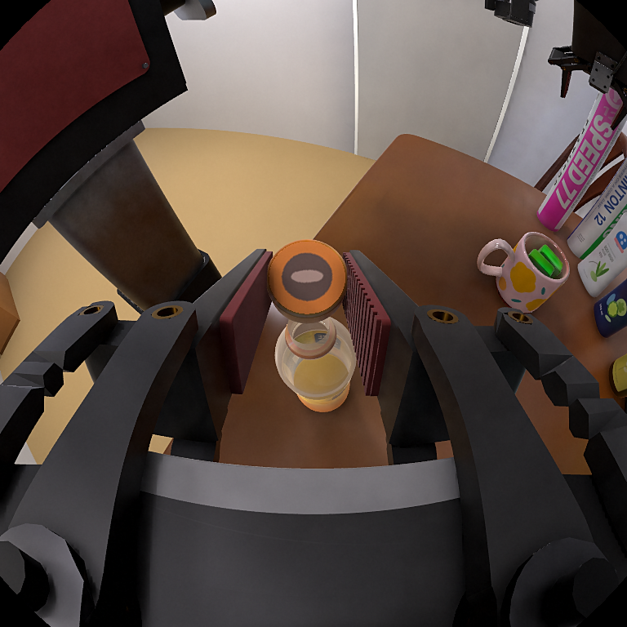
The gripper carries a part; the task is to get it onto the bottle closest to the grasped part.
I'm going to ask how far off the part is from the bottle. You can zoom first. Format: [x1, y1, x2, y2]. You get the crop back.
[180, 220, 400, 440]
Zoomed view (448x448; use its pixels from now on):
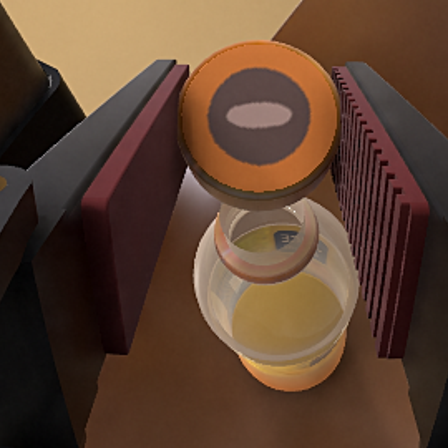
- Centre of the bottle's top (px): [264, 226]
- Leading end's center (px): [259, 134]
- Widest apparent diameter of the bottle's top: 103 px
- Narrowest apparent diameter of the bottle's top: 94 px
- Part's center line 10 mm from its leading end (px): [259, 120]
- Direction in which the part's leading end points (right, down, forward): [-0.02, 0.17, 0.98]
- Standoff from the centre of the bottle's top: 6.78 cm
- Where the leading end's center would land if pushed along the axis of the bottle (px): [280, 247]
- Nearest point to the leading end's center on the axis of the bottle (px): [237, 107]
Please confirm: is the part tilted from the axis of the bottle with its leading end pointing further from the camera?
Yes
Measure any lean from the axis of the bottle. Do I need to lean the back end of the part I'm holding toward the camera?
No.
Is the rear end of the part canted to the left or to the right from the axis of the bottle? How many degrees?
Right, 2°
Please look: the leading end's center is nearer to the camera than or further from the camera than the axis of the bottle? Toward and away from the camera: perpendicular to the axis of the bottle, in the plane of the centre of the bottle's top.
Nearer
